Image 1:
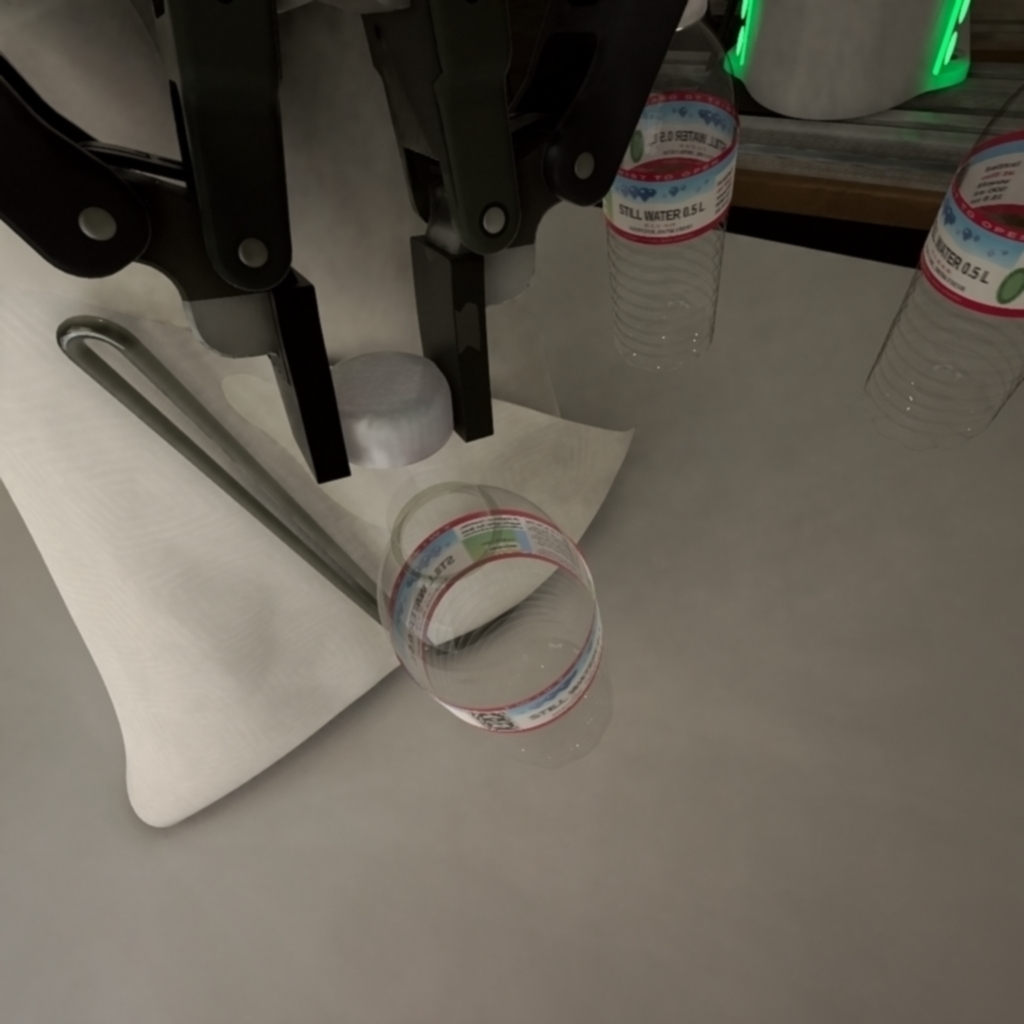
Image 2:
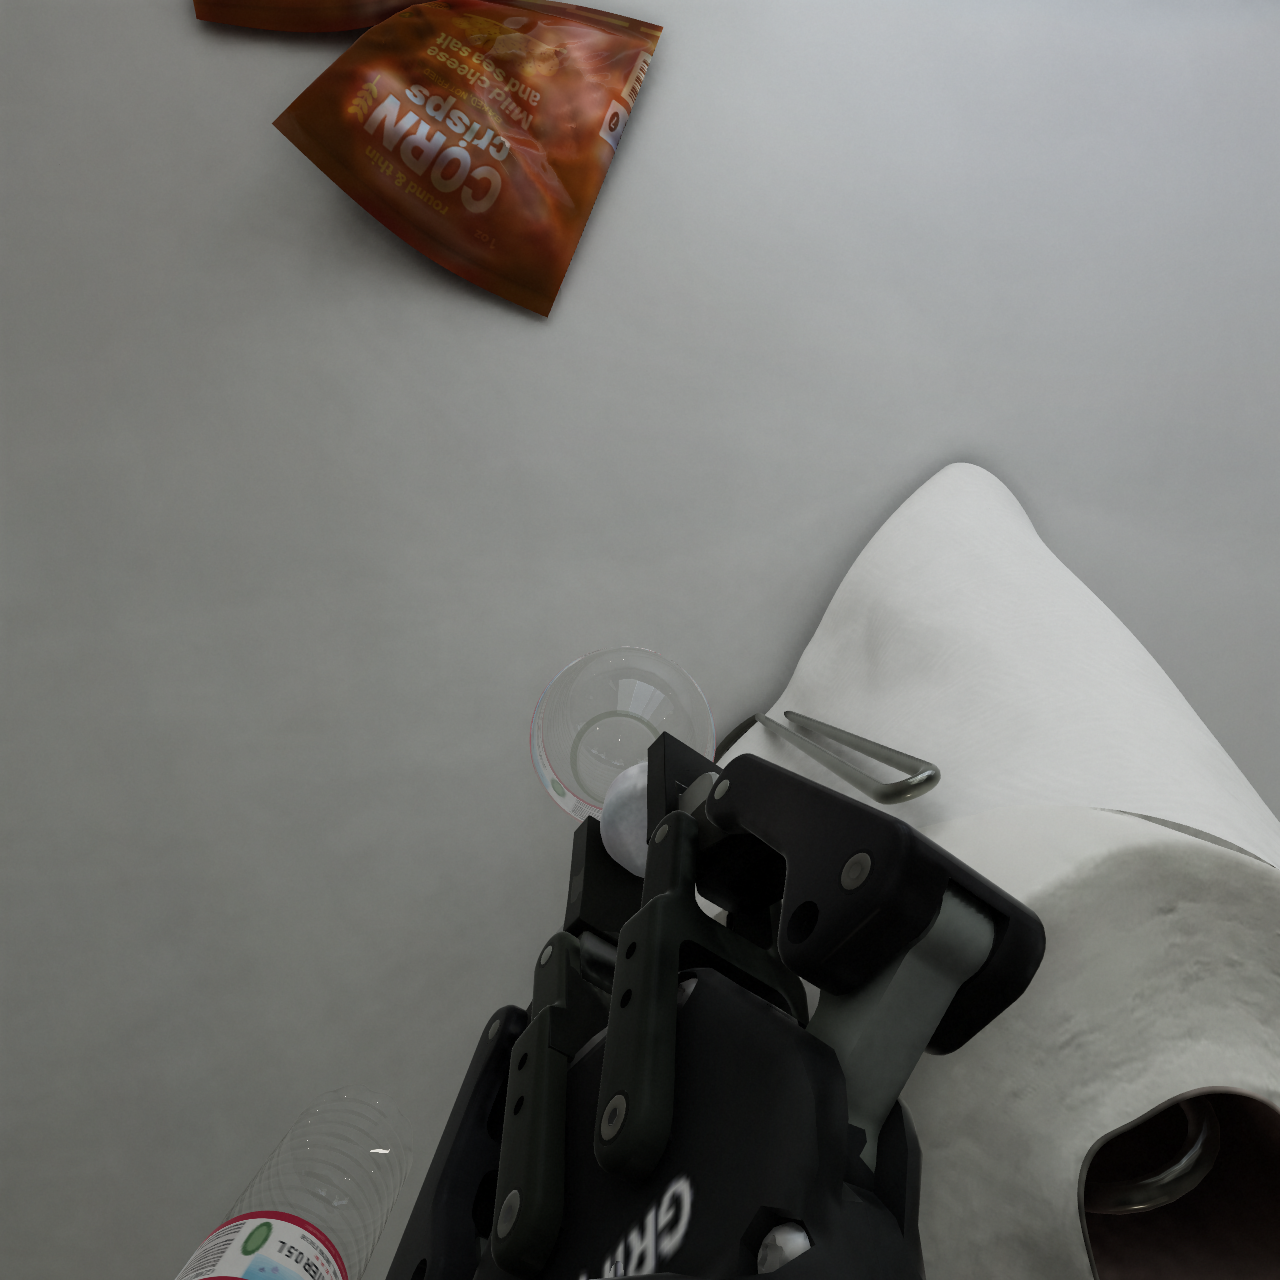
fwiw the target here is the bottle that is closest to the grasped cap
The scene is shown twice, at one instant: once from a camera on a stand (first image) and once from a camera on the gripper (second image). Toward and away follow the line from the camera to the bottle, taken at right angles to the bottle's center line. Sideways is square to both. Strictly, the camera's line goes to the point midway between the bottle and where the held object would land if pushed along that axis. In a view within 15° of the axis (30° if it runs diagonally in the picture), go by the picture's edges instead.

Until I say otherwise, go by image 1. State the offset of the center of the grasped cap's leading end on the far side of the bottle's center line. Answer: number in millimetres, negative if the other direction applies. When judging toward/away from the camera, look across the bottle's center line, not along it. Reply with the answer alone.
+15
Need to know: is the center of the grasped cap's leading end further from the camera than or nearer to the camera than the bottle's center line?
Further
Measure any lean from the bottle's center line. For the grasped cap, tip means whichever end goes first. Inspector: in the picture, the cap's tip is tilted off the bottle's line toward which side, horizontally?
Left
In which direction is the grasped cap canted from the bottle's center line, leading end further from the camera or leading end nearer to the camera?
Nearer
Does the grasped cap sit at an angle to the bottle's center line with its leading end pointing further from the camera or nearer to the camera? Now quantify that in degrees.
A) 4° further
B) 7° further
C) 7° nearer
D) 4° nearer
C
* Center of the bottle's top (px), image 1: (433, 508)
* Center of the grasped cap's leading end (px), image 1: (389, 428)
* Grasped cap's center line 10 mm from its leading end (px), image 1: (383, 389)
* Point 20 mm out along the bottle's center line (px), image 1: (403, 458)
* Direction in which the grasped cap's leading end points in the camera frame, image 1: [-0.03, 0.71, 0.70]
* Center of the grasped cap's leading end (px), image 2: (659, 809)
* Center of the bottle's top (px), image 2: (617, 763)
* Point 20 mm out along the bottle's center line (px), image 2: (614, 775)
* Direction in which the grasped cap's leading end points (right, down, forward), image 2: [0.10, -0.32, 0.94]
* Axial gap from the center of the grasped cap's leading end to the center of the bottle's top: 14 mm
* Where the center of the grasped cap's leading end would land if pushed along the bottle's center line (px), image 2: (658, 799)
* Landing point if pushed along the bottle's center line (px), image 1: (409, 463)
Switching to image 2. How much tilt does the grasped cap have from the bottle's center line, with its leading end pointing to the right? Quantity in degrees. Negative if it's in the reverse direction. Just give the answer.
+6
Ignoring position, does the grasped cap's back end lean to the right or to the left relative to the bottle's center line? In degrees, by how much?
Left, 6°
